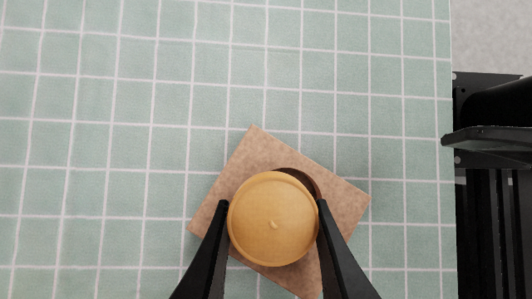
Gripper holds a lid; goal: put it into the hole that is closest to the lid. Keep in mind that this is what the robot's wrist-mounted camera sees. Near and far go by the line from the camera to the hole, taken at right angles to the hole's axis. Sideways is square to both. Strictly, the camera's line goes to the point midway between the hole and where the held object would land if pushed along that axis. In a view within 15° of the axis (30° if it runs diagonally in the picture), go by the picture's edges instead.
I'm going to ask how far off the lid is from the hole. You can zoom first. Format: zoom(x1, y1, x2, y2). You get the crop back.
zoom(170, 99, 370, 299)
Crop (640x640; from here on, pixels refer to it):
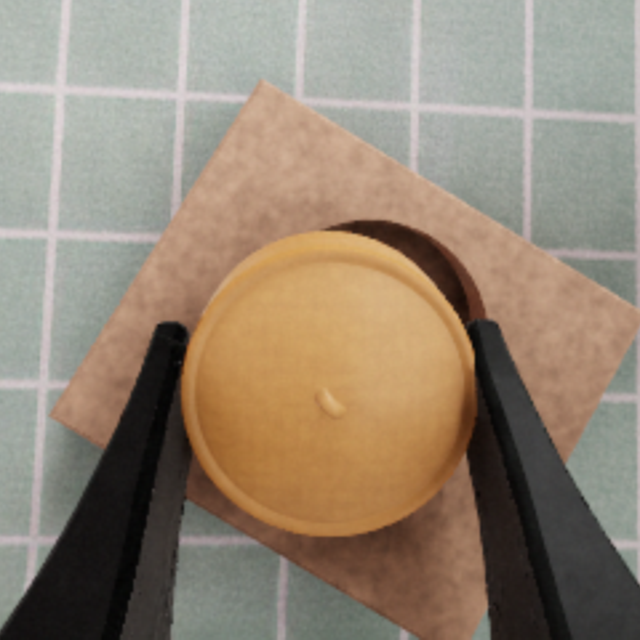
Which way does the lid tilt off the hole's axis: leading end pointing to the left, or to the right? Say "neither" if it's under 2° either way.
right
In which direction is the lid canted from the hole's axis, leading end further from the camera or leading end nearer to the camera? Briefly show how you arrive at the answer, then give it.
Leading end at (326, 360)
20 mm back along its center line: (330, 400)
If it were straight, that would be at (335, 388)
The difference has a component of 8.7 px further from the camera
At about 5.03 px/mm, that's 8.7 / 5.03 = 1.7 mm
Its rear end leans asin(1.7 / 20) = 5° that way, so its leading end points nearer to the camera
So: nearer
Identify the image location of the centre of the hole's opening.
(371, 339)
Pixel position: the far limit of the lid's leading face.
(383, 472)
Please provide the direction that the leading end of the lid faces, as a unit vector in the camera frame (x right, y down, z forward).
[0.00, -0.06, 1.00]
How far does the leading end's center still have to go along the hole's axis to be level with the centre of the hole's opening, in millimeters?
14.6 mm
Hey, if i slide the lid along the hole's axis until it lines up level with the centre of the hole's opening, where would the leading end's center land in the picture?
(321, 344)
